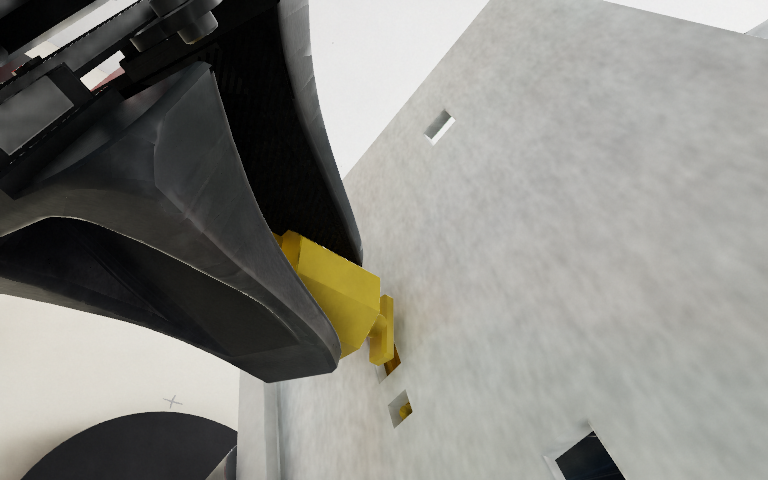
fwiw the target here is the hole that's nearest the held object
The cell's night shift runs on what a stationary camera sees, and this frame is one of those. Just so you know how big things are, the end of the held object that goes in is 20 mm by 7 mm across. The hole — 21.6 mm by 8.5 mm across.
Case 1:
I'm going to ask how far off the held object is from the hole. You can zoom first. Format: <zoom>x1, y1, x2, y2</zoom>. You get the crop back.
<zoom>270, 230, 480, 440</zoom>
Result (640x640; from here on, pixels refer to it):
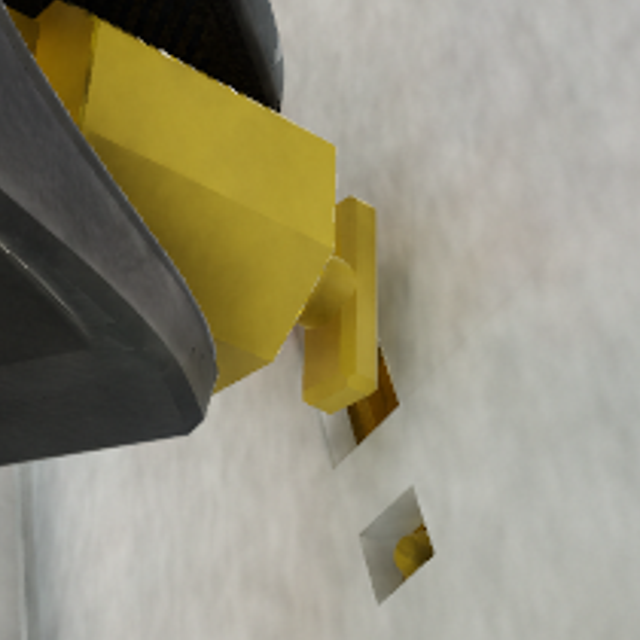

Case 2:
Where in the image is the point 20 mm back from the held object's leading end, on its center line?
(186, 229)

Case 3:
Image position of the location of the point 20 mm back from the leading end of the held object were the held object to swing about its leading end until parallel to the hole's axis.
(189, 227)

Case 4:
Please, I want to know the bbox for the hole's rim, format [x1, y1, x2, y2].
[287, 243, 393, 463]

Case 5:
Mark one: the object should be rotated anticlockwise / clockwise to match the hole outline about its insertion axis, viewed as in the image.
anticlockwise

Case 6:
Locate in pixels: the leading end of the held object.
(358, 309)

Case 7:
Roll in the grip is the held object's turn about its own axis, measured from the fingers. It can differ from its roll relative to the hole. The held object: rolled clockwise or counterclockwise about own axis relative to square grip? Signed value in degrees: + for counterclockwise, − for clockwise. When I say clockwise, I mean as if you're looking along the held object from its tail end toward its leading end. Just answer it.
0

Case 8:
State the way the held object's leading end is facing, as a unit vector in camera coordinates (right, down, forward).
[0.75, 0.44, 0.50]

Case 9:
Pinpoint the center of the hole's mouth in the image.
(336, 347)

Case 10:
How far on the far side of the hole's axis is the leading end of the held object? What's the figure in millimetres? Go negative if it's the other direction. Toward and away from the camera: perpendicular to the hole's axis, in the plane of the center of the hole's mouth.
-5

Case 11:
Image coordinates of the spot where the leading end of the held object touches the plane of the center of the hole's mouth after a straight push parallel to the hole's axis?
(381, 320)

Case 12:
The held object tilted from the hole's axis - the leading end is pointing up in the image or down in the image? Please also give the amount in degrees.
Up, 1°

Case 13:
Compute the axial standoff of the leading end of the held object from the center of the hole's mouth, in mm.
3 mm

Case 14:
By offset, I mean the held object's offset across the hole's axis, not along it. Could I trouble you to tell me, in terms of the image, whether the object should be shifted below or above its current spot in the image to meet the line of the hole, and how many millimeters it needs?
Below, 4 mm

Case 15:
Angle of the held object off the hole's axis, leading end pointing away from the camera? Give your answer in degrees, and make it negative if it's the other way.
-1
